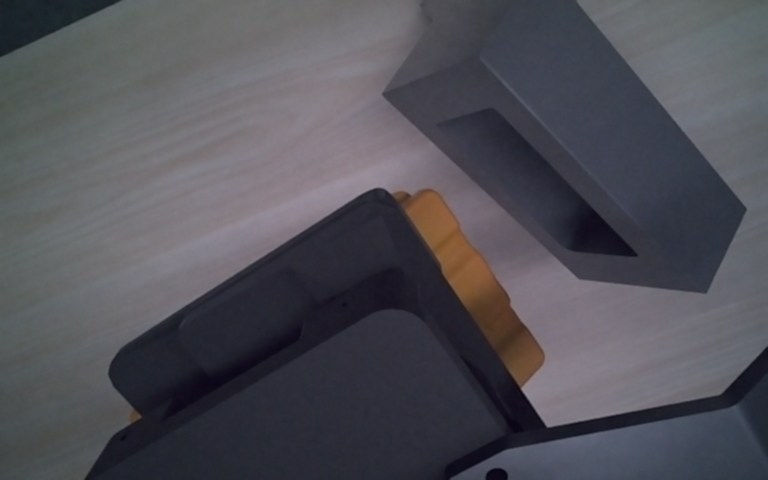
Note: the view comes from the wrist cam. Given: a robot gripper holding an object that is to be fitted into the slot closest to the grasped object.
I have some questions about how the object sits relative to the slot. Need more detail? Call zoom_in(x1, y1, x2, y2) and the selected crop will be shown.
zoom_in(310, 10, 740, 440)
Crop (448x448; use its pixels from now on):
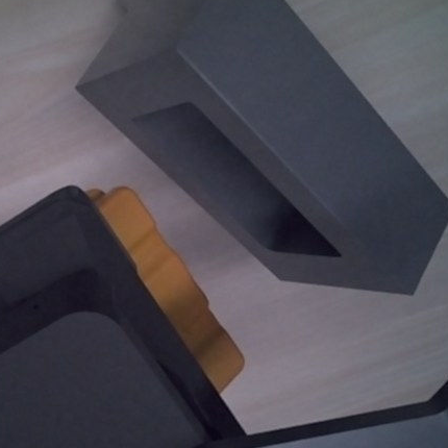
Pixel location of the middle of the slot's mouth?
(236, 187)
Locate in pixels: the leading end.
(170, 272)
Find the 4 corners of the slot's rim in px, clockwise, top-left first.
(127, 117), (191, 101), (345, 257), (270, 253)
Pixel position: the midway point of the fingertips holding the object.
(91, 333)
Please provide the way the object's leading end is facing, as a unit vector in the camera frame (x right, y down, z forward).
[0.73, -0.62, 0.29]
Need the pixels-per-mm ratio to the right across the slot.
3.1
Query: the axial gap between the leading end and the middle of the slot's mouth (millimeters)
36 mm
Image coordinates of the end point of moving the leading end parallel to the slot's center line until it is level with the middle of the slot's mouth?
(225, 180)
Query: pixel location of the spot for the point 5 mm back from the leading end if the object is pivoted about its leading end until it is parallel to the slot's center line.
(162, 285)
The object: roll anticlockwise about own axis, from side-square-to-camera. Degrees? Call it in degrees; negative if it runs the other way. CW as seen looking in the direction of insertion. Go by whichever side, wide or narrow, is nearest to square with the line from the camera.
-25
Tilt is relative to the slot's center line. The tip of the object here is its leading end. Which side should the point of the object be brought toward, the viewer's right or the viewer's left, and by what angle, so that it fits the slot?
The viewer's left, 15°
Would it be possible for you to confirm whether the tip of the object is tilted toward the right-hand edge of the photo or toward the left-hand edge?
It is tilted toward the right-hand edge.
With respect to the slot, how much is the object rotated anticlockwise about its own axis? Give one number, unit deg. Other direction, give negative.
1
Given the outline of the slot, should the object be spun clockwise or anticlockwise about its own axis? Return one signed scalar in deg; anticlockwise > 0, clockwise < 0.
-1
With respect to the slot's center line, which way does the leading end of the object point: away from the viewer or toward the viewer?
away
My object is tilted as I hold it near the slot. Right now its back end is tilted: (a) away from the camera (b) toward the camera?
b
